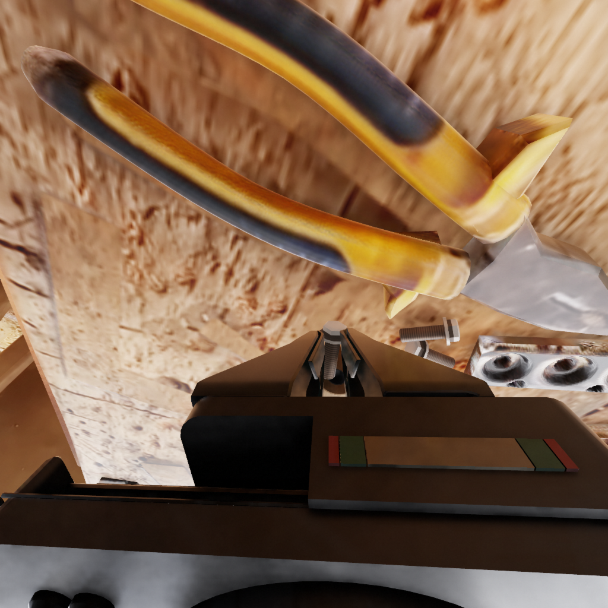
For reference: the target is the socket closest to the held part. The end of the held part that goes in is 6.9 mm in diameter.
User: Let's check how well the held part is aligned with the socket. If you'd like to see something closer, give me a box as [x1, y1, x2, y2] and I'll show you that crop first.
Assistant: [260, 320, 360, 420]
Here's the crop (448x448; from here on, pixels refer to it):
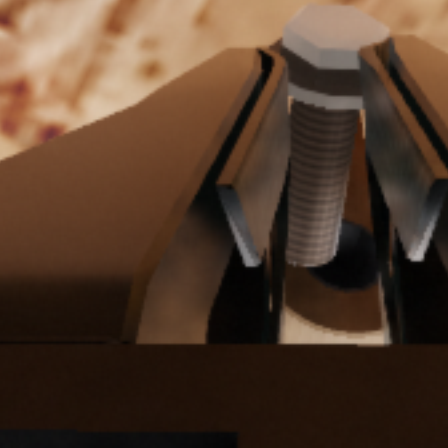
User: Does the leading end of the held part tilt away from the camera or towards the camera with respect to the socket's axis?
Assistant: Towards
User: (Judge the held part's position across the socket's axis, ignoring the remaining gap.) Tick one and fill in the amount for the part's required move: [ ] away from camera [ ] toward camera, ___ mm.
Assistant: Away from camera, 3.2 mm
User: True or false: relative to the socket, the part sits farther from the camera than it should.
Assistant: False
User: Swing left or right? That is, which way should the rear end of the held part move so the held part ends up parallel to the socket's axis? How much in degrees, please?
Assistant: 4.7° right
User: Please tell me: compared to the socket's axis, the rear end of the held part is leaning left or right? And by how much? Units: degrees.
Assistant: 4.7° left
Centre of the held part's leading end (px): (302, 250)
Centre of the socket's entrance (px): (344, 255)
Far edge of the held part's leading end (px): (308, 232)
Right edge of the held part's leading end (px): (335, 258)
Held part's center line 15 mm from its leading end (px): (322, 124)
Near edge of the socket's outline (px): (336, 287)
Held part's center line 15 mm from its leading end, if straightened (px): (325, 157)
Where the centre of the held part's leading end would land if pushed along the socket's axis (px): (298, 267)
